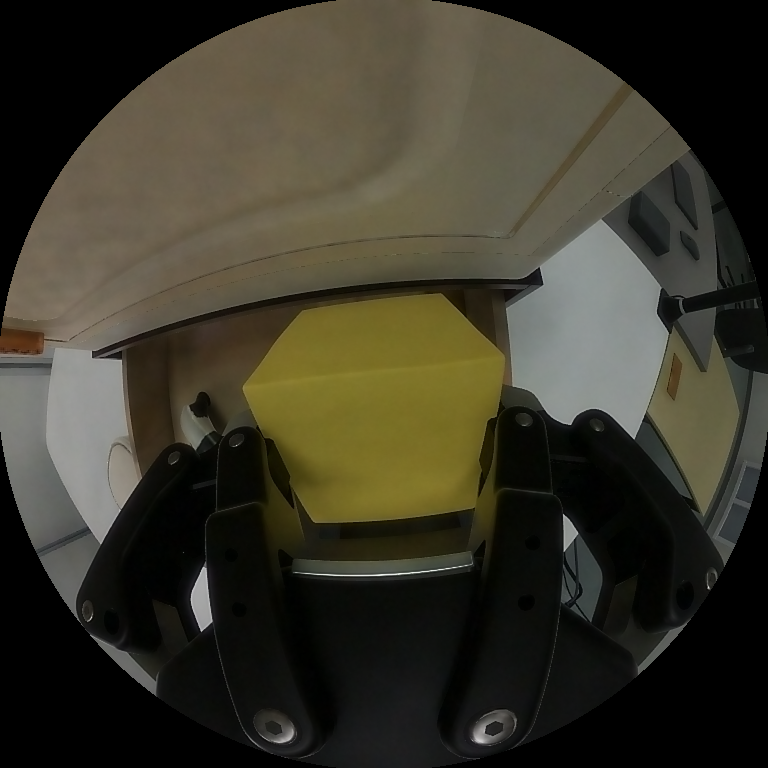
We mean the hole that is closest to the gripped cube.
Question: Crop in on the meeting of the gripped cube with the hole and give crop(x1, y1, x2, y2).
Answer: crop(280, 290, 600, 610)
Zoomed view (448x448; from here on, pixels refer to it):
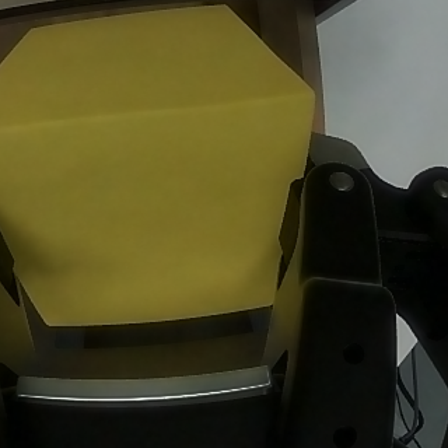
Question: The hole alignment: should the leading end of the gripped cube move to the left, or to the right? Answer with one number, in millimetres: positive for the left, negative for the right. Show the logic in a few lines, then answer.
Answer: Leading end at x=153, y=237, hole at x=158, y=264
Gap along the axis ≈ 12.0 mm
Pushed straight in, it lands at x=157, y=264
Its miss has a component of 1.4 px to the left
Scale that way ≈ 3.07 px/mm
Offset = 1.4 / 3.07 = 0.5 mm
Answer: -0.5
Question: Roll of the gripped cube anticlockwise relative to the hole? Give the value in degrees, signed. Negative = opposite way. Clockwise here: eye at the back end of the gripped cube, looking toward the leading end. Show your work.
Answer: Across its leading end, its midline runs from x=59, y=244 to x=247, y=225
Matched to the hole, that would run from x=59, y=244 to x=247, y=224
So it's rolled about 0°
Answer: 0
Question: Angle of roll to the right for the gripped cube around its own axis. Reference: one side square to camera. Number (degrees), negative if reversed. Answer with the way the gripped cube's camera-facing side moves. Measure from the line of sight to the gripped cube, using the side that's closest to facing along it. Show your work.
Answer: Across its leading end, its midline runs from x=59, y=244 to x=247, y=225
Square to the camera, that would run from x=59, y=248 to x=246, y=221
So it's rolled about 3° to the left
Answer: -3
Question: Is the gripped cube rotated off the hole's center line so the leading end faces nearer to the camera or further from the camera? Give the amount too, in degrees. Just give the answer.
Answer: 7 degrees further
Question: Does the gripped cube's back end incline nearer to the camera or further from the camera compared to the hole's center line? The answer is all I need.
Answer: Nearer
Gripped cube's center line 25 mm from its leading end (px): x=143, y=174
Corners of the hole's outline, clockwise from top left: x=78, y=215, x=231, y=198, x=277, y=327, x=52, y=349
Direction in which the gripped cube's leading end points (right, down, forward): [0.11, 0.84, 0.53]
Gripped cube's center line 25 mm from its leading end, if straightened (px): x=143, y=167
